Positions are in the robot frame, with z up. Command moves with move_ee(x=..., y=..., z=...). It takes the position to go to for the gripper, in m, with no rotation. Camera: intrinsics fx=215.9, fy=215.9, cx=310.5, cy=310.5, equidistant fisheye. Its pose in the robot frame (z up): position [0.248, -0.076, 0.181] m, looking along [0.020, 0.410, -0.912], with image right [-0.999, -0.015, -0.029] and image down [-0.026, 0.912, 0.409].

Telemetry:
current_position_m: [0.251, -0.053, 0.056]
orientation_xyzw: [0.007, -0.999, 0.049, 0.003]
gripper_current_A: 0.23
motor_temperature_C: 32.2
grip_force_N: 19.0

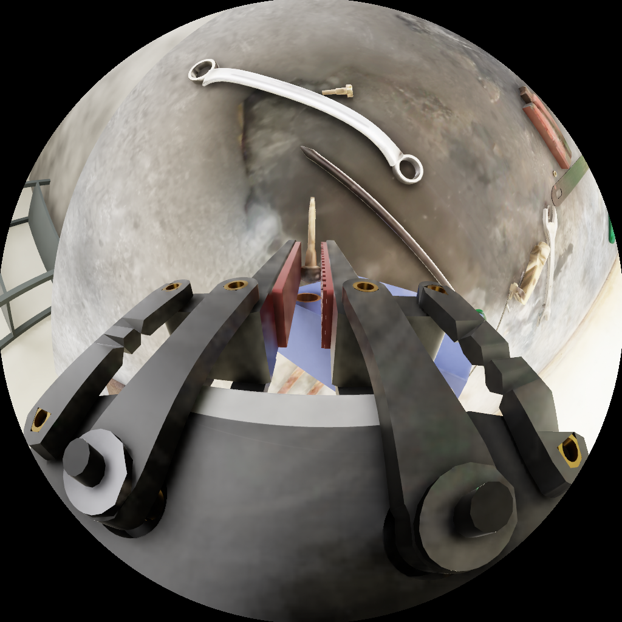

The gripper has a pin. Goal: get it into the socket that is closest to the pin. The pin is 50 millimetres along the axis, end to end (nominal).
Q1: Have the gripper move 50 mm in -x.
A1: move_ee(x=0.201, y=-0.053, z=0.056)
